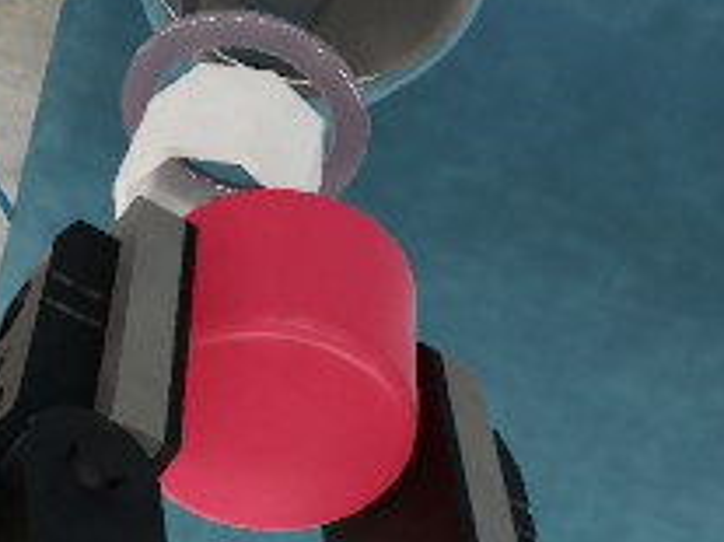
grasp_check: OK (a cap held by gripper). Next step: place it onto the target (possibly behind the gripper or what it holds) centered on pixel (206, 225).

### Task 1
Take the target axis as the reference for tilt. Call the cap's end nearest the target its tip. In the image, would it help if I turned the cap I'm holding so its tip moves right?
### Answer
Yes

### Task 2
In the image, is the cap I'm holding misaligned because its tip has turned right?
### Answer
No

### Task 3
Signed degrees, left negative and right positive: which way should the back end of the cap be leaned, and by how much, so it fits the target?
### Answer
-7°

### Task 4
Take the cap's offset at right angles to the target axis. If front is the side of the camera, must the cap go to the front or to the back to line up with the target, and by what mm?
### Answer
To the back, 7.1 mm.

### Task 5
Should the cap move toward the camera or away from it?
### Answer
away

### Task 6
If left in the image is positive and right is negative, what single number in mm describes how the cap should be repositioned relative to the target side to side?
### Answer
+10.7 mm

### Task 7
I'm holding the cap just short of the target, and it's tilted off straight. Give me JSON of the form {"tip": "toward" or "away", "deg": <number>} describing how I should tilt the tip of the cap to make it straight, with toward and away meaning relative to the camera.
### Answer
{"tip": "toward", "deg": 2}

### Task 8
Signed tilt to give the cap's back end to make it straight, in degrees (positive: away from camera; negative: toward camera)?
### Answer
+2°

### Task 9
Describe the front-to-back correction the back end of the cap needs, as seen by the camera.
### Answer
Leaning away from the camera
